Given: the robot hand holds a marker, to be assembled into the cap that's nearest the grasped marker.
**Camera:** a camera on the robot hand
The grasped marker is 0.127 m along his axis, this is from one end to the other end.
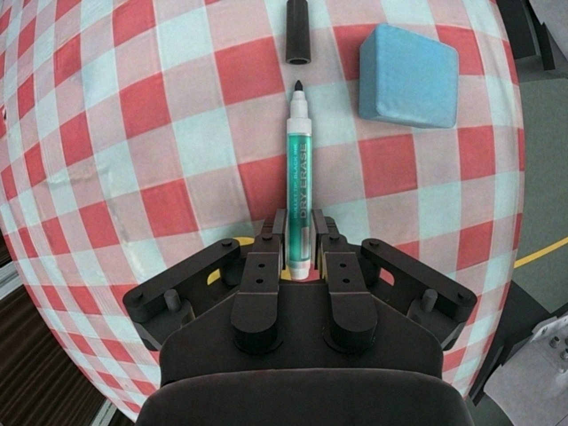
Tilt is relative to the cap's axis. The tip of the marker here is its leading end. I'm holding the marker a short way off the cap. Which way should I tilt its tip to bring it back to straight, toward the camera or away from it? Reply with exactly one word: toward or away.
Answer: toward
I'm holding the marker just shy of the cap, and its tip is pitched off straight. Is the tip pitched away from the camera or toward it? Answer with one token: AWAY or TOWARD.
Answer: AWAY
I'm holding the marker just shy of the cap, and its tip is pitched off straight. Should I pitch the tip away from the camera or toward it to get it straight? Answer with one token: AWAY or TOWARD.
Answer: TOWARD
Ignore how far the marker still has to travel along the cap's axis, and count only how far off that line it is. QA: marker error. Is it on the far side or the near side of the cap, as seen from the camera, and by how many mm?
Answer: Far side, 4.5 mm
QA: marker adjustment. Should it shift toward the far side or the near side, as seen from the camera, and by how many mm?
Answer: Near side, 4.5 mm
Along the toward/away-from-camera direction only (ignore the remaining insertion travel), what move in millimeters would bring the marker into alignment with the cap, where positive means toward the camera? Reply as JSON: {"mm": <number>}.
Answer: {"mm": 4.5}
